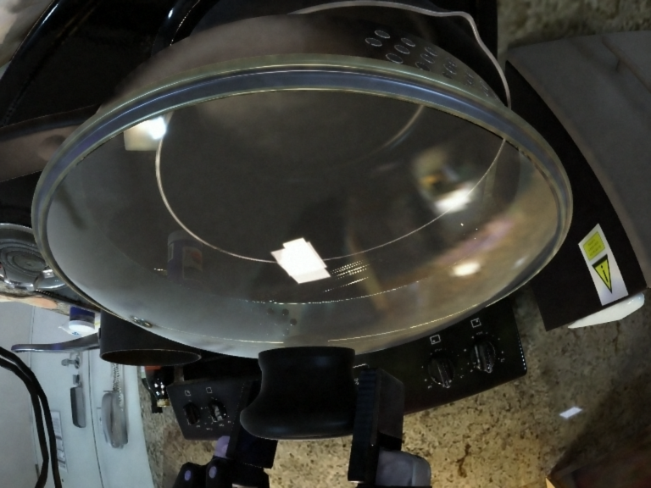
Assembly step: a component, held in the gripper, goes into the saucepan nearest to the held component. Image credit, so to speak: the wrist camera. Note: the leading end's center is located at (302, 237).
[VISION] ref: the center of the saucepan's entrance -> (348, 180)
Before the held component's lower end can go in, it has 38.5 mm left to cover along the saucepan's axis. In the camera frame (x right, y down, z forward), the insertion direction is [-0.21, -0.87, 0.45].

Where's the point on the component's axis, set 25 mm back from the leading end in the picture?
(303, 290)
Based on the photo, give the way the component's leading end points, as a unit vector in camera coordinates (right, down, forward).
[-0.06, -0.88, 0.47]
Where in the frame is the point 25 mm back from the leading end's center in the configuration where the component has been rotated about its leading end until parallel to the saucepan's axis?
(313, 289)
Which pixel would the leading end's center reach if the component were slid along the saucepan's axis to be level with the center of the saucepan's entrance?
(289, 173)
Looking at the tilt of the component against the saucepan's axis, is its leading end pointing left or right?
right
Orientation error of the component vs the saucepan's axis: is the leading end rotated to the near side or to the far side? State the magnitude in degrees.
1.9° to the far side
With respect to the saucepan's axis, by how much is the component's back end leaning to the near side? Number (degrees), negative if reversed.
1.9
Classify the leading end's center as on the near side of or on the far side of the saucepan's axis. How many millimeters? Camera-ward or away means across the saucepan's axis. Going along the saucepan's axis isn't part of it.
18.6 mm to the near side
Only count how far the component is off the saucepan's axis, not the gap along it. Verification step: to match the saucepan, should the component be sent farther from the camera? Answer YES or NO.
YES
